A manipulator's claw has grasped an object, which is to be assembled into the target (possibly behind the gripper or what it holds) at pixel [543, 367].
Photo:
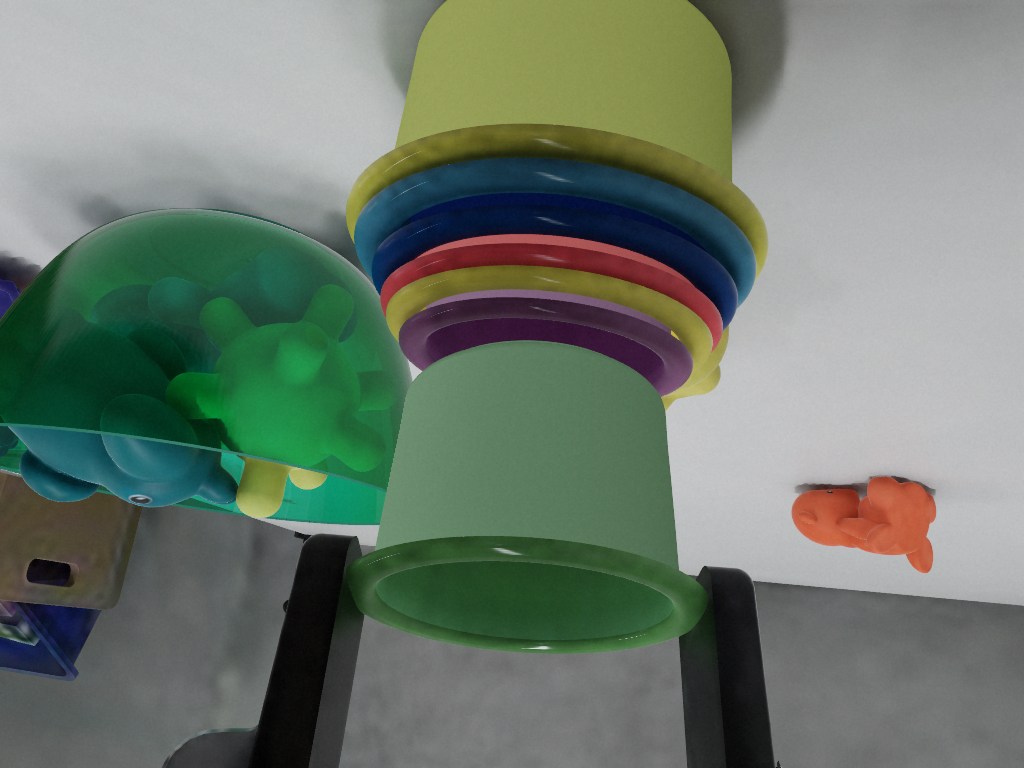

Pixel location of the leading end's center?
(534, 403)
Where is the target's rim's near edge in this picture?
(548, 321)
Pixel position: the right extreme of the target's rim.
(665, 381)
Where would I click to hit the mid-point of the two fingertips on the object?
(525, 553)
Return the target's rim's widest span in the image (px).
245
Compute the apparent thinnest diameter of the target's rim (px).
80
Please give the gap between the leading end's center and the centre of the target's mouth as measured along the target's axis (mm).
13.5
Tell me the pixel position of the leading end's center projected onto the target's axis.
(536, 432)
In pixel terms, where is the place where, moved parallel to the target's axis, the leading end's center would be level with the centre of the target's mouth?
(542, 331)
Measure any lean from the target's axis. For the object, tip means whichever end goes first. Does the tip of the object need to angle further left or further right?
Further right
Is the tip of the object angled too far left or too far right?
Too far left
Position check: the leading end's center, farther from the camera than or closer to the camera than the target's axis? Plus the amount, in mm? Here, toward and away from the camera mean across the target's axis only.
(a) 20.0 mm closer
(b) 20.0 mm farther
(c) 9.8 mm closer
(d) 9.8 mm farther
a
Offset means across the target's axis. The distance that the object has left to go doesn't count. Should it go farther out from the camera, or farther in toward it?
Farther out from the camera, 20.0 mm.
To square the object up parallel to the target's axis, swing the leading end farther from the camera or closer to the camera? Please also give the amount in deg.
13° closer
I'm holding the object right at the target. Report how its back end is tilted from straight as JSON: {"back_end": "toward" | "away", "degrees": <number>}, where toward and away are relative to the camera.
{"back_end": "toward", "degrees": 13}
